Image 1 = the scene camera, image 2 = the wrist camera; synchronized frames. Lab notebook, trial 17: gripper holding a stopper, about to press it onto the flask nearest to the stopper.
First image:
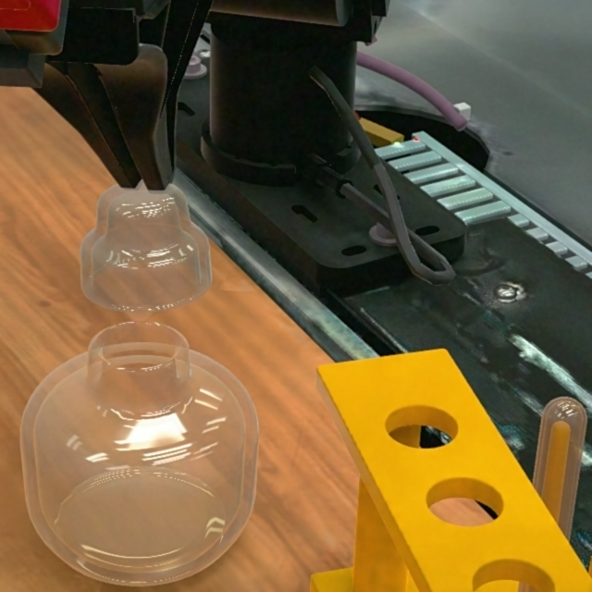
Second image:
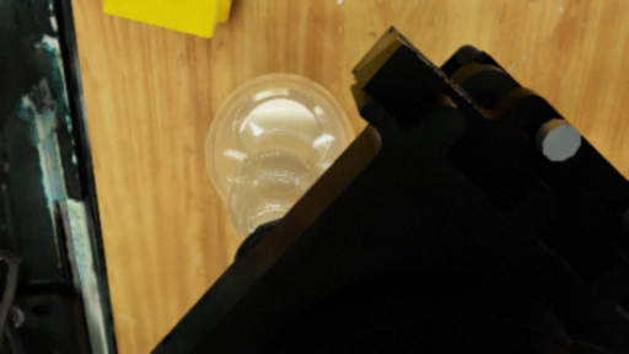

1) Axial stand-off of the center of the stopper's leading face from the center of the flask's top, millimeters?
21 mm

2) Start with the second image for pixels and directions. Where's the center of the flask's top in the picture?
[283, 176]

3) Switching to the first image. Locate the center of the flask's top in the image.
[138, 344]

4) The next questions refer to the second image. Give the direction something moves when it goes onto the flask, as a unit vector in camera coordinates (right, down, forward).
[-0.07, -0.34, 0.94]

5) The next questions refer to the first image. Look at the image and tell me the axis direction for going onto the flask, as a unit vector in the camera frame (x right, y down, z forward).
[-0.03, 0.85, 0.53]

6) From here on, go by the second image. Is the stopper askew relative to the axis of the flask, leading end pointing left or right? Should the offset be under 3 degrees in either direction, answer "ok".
ok

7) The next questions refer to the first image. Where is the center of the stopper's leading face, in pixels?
[146, 285]

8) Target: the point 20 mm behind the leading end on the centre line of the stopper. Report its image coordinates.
[143, 223]

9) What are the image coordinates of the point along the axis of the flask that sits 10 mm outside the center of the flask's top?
[137, 316]

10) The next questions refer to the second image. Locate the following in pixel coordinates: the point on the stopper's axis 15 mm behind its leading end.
[276, 210]

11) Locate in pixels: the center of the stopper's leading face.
[276, 192]

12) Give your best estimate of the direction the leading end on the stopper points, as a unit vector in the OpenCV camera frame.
[-0.06, -0.44, 0.90]

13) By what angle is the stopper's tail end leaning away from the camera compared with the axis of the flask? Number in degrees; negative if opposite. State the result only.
+7

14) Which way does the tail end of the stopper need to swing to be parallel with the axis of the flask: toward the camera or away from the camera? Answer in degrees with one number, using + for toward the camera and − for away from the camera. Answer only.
+7

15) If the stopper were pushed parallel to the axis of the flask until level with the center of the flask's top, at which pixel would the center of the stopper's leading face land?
[276, 175]

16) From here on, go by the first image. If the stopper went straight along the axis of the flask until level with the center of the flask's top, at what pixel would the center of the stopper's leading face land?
[147, 343]

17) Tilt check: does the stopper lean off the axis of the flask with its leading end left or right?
right
